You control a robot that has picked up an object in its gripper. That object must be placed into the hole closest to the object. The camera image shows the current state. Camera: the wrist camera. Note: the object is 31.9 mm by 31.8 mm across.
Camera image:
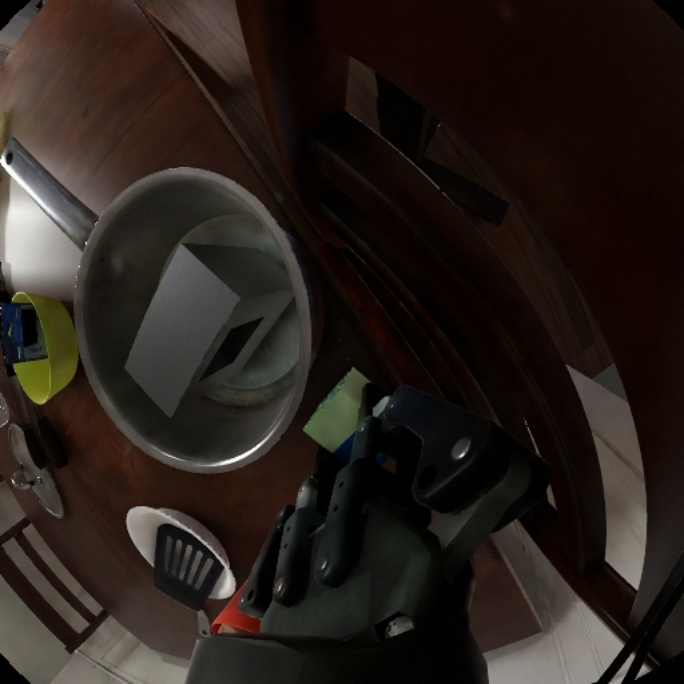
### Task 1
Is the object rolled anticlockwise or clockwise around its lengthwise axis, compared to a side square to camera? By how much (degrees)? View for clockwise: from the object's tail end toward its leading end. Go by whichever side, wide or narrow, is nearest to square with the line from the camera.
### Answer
29° anticlockwise
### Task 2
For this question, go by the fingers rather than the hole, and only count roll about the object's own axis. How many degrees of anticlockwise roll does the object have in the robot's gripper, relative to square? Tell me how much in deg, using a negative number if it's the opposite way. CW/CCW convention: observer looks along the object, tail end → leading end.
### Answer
-1
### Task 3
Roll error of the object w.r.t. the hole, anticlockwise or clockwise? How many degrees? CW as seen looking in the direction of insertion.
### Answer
2° anticlockwise
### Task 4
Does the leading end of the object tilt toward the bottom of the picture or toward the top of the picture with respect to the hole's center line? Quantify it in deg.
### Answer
1° down
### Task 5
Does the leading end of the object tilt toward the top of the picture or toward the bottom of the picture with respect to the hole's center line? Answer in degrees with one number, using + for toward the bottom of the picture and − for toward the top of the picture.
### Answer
1
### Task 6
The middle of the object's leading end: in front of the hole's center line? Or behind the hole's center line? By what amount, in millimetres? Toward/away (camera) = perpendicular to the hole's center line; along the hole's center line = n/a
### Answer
Unclear from this view: somewhere between 1 mm in front and 11 mm behind. I'd look again from closer, or from another side.
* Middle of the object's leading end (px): [328, 397]
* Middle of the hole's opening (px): [232, 347]
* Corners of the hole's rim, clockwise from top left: [231, 328], [265, 315], [233, 362], [197, 382]
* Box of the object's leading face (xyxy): [302, 366, 353, 430]
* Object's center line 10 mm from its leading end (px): [343, 409]
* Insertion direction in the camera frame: [-0.76, -0.65, 0.00]
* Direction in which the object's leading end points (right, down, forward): [-0.77, -0.64, 0.00]
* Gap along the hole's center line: 55 mm
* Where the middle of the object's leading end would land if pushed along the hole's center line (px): [251, 329]
